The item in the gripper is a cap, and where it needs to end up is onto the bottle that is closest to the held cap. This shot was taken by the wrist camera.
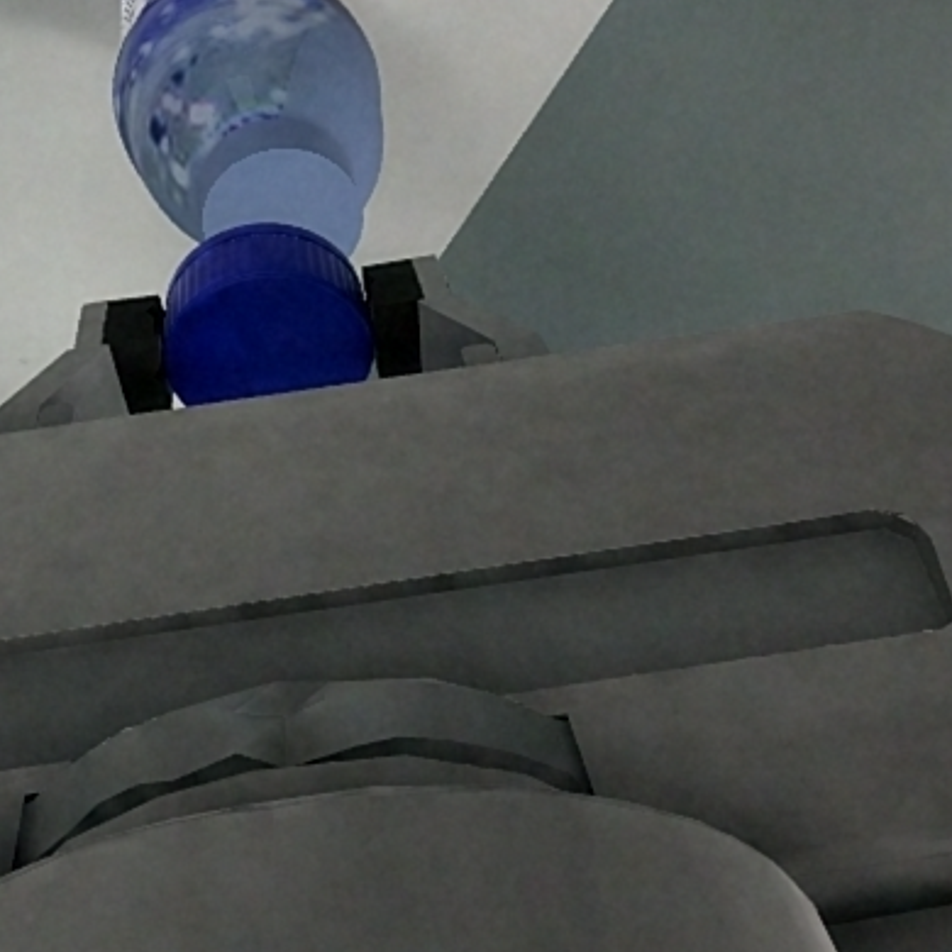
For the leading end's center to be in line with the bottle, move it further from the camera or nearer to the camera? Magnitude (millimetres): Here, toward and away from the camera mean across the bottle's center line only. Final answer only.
Nearer, 9 mm

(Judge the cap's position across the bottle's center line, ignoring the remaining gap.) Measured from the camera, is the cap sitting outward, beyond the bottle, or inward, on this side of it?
Outward

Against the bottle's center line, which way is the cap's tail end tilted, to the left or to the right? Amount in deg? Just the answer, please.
Left, 3 degrees
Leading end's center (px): (265, 309)
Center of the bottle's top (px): (284, 222)
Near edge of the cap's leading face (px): (243, 223)
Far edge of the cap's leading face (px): (285, 385)
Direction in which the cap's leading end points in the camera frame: [-0.11, -0.57, 0.81]
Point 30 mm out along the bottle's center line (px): (305, 296)
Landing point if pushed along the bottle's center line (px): (256, 267)
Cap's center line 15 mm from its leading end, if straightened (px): (274, 352)
